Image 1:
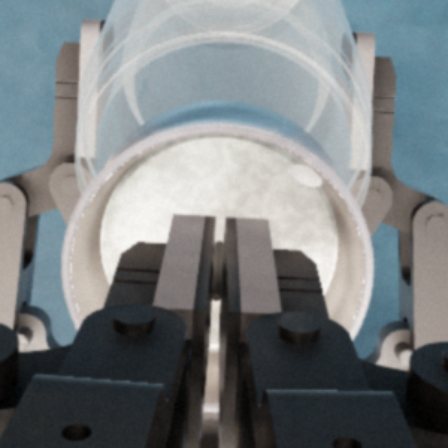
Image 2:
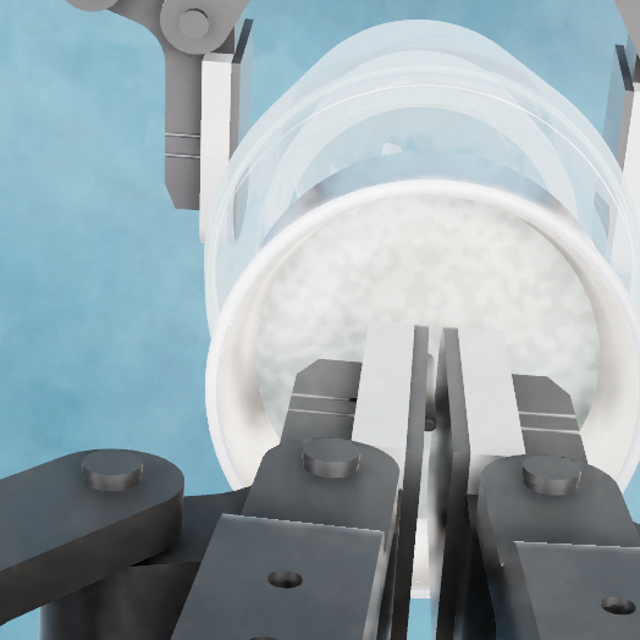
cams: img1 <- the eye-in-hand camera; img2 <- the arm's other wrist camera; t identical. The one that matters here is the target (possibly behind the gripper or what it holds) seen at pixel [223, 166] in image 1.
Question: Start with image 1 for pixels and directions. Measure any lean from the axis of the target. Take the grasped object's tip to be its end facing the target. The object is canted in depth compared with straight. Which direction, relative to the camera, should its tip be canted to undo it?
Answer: Toward the camera
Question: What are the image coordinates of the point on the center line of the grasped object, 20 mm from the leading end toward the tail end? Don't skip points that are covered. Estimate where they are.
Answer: (217,270)
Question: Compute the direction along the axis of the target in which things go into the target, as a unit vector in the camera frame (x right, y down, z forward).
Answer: [0.00, -0.40, 0.92]
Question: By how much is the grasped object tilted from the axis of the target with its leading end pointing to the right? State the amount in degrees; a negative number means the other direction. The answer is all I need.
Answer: 0
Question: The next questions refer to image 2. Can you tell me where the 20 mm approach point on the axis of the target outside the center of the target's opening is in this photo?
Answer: (424,324)
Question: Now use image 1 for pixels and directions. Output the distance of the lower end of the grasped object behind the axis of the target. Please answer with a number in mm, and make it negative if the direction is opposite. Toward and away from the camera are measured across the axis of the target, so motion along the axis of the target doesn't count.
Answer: -0.2
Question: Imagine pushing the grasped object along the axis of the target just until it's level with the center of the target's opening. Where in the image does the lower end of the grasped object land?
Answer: (222,165)
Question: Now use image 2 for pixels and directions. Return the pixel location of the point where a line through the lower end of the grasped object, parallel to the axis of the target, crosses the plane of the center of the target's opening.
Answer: (424,298)
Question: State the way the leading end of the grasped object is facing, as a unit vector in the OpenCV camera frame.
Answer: [0.03, -0.29, 0.96]
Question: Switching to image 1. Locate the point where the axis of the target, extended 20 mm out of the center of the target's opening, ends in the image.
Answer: (221,213)
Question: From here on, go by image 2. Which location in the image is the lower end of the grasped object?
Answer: (426,334)
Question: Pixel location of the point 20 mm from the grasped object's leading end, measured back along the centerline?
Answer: (427,392)
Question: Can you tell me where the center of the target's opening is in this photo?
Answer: (423,296)
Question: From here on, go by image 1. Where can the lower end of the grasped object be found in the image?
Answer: (220,225)
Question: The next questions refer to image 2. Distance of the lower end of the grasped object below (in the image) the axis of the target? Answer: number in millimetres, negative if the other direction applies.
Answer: 0.3
